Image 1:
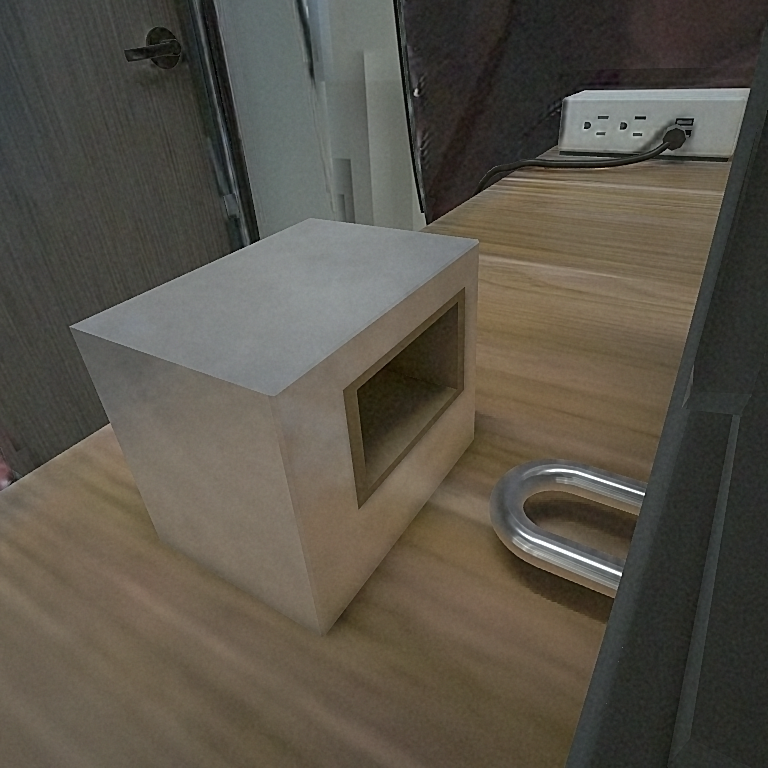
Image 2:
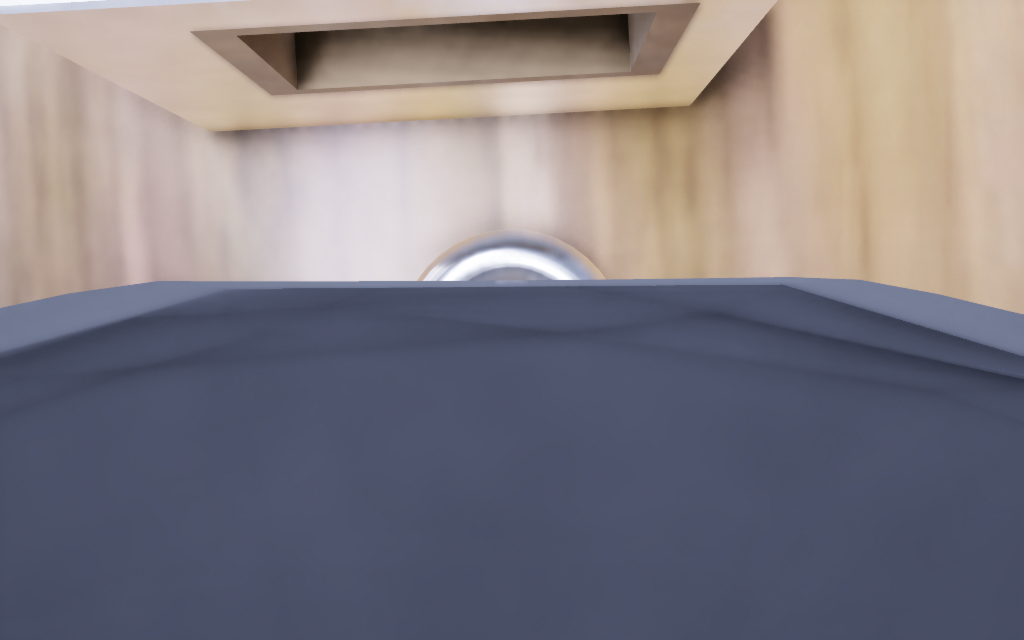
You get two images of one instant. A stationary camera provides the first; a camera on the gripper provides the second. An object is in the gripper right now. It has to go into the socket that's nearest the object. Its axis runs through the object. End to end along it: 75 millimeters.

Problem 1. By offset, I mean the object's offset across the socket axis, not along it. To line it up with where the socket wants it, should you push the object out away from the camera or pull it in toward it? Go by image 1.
Pull in
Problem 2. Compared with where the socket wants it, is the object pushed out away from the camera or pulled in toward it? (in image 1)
Pushed out
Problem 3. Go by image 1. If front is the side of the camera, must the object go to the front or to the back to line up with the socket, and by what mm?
To the front, 20.8 mm.
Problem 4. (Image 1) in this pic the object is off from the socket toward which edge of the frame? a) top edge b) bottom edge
b
